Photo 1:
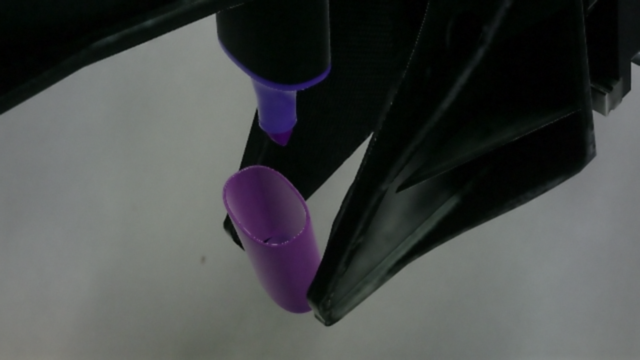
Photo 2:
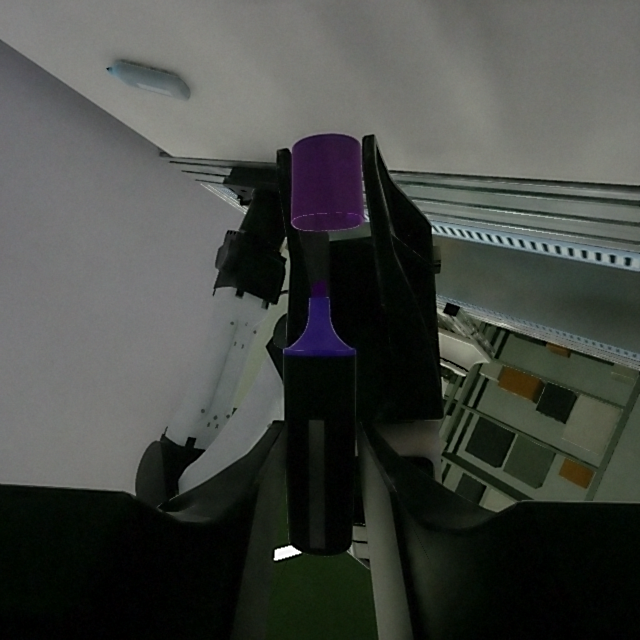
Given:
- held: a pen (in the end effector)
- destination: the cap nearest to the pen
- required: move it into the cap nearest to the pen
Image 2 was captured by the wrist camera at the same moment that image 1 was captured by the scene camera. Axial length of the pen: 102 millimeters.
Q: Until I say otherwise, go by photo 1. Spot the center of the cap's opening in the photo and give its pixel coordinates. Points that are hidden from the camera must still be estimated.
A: (264, 204)
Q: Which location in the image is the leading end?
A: (278, 144)
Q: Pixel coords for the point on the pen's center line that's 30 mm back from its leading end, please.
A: (271, 32)
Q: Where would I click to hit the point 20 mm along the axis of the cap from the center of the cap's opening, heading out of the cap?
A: (244, 148)
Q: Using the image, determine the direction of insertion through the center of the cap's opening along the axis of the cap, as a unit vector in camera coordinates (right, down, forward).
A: [0.18, 0.63, 0.76]
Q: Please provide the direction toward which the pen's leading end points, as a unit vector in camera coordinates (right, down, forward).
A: [0.02, 0.69, 0.72]
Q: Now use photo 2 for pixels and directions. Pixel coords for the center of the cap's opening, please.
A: (327, 222)
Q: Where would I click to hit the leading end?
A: (319, 280)
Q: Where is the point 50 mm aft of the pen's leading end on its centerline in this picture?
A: (320, 412)
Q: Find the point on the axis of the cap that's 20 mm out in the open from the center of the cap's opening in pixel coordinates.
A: (328, 275)
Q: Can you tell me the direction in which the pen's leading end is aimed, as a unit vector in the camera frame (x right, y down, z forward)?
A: [0.00, -1.00, -0.01]
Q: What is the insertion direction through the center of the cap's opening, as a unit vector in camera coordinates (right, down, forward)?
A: [-0.02, -0.99, 0.16]
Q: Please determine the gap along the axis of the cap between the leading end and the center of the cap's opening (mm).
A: 19.9 mm
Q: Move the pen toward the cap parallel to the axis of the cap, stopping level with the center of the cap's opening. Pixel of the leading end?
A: (318, 229)
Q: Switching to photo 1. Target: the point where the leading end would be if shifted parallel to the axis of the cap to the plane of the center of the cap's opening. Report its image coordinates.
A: (296, 200)
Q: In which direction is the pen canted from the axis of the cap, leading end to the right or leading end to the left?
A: Left
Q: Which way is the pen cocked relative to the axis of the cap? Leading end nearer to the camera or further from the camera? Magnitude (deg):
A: Nearer, 1°
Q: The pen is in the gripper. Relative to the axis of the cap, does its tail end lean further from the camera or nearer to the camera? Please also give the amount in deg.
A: Further, 1°
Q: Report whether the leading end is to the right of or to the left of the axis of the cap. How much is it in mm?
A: Right, 7.4 mm
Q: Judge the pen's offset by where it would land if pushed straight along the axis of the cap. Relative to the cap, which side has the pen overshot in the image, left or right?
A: Right
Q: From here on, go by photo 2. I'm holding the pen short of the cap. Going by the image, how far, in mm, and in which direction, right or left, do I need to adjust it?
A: 3.4 mm, right
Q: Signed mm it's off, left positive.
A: 3.4 mm
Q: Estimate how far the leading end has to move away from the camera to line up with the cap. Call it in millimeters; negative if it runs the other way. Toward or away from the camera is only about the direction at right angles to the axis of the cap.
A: -6.8
